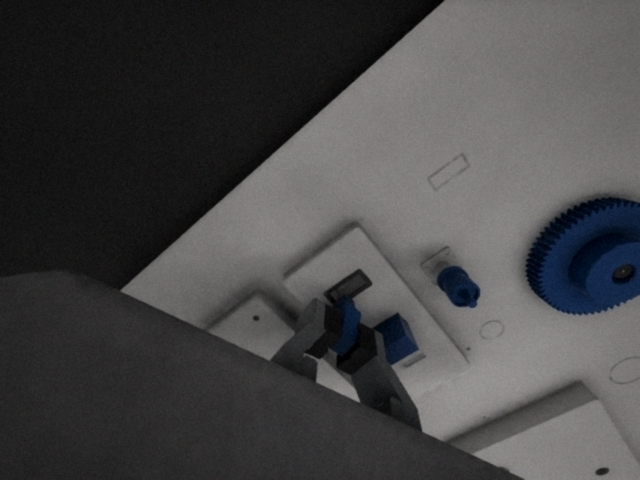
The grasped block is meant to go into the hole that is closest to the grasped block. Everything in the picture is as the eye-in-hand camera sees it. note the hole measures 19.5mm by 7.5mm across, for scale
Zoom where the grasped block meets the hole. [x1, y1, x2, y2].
[290, 250, 400, 360]
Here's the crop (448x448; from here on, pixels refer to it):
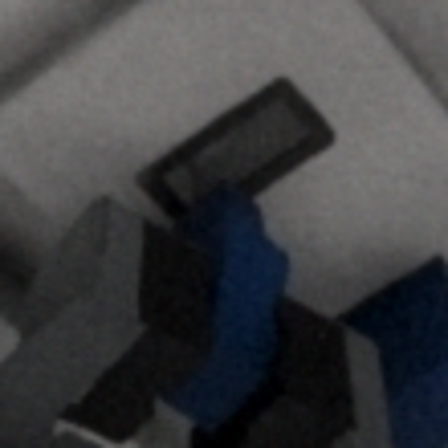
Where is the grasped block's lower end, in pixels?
(193, 238)
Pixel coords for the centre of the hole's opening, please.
(235, 158)
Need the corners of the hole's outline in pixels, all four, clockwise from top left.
(158, 179), (279, 96), (314, 136), (193, 216)
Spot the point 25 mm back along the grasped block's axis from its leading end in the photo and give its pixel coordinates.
(208, 376)
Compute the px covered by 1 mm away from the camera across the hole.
6.6
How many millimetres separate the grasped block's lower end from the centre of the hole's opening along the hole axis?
3.1 mm
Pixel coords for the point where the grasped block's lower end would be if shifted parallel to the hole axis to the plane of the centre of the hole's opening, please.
(191, 224)
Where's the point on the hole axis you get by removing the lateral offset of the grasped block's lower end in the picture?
(238, 171)
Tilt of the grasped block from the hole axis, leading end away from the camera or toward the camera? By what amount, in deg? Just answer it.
0°
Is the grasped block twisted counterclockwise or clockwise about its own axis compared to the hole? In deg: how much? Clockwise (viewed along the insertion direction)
counterclockwise, 10°
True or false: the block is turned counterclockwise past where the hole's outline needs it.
True
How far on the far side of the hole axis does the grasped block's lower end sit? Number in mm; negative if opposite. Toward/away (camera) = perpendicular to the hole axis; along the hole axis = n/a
9.4
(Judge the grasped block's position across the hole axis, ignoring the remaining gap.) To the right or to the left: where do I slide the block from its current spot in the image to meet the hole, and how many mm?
To the right, 6.7 mm
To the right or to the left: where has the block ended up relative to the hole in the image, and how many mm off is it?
To the left, 6.7 mm
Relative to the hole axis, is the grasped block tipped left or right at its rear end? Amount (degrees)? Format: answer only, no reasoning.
right, 1°
